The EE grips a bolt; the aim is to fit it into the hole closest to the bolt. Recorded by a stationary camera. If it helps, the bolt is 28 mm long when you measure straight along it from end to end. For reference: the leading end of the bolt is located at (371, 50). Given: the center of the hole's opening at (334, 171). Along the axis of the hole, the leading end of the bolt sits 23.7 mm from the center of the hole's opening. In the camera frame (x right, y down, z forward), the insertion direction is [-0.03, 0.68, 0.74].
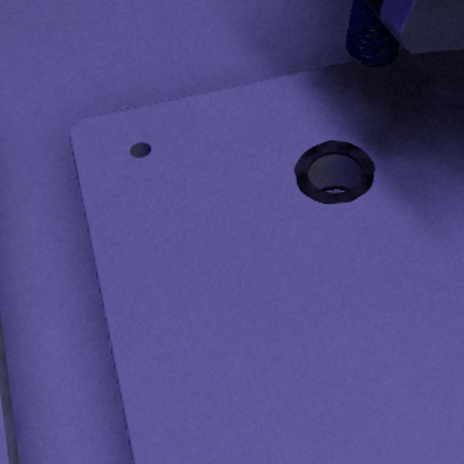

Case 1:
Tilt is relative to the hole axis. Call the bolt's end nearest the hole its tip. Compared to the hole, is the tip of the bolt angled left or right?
Left.
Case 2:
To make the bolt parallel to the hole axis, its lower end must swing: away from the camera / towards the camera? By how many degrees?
2° away
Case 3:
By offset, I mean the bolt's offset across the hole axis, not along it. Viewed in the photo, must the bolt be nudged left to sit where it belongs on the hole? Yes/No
Yes
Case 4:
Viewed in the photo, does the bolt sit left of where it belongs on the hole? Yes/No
No
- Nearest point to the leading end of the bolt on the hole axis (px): (332, 66)
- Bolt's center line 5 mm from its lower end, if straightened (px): (371, 25)
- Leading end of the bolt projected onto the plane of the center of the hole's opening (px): (370, 155)
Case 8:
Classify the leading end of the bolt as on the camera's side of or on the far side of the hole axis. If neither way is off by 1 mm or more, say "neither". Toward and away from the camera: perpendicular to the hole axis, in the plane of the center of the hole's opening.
Far side
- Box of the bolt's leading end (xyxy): [344, 32, 398, 68]
